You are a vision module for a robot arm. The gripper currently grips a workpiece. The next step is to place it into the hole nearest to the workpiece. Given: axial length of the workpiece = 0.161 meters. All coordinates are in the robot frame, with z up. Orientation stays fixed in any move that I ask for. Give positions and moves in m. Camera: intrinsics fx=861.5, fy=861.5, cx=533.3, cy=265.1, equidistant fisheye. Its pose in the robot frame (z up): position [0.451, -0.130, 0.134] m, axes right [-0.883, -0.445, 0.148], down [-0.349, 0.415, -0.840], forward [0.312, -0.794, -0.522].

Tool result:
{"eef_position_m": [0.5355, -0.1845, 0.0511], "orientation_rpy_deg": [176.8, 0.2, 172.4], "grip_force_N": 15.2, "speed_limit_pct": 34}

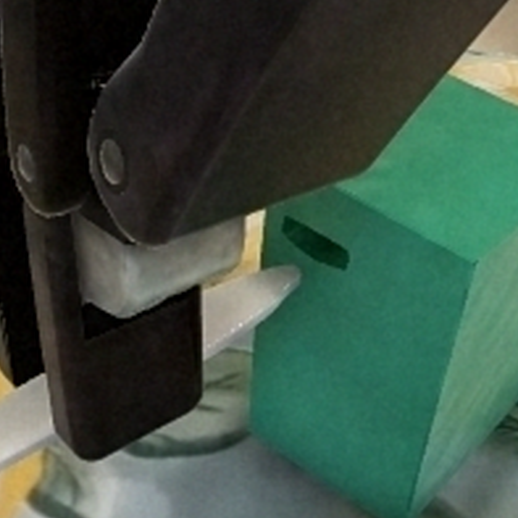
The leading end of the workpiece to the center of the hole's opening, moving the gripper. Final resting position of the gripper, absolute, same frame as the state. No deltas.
[0.5329, -0.1862, 0.0569]

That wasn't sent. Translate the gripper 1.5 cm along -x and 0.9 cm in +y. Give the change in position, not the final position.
[-0.0150, 0.0090, 0.0000]
